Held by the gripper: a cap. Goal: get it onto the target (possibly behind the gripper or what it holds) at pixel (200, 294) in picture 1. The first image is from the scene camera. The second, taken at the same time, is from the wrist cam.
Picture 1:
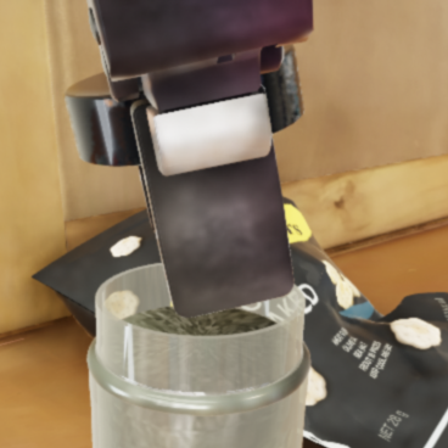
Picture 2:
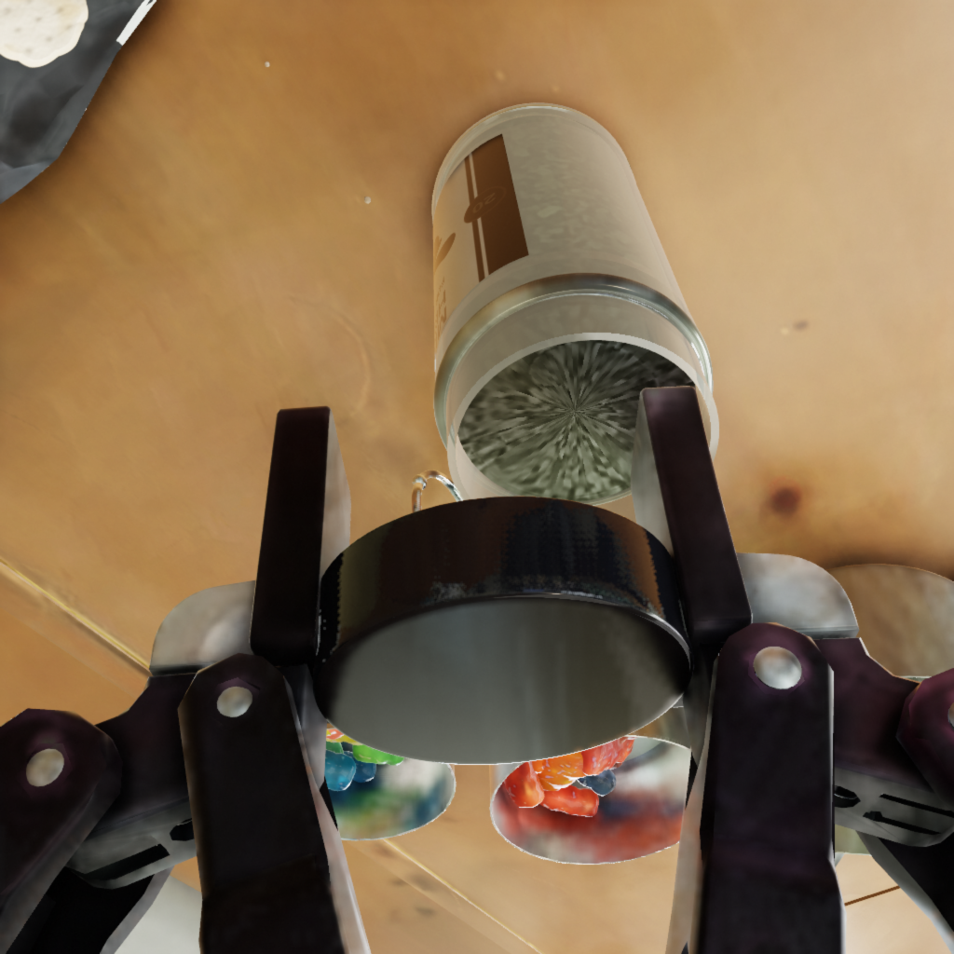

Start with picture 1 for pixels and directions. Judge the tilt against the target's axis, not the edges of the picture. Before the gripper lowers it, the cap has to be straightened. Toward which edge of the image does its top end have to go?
Right

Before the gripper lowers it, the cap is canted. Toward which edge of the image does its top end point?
Left

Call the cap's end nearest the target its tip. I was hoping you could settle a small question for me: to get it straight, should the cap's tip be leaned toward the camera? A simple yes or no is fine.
Yes

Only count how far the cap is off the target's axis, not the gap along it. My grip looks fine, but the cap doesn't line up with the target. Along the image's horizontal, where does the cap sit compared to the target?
To the left of it.

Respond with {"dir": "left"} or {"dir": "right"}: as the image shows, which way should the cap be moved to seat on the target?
{"dir": "right"}

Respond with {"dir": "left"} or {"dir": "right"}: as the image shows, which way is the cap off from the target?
{"dir": "left"}

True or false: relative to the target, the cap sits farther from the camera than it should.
True

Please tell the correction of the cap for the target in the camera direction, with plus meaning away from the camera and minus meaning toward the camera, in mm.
-14.1 mm
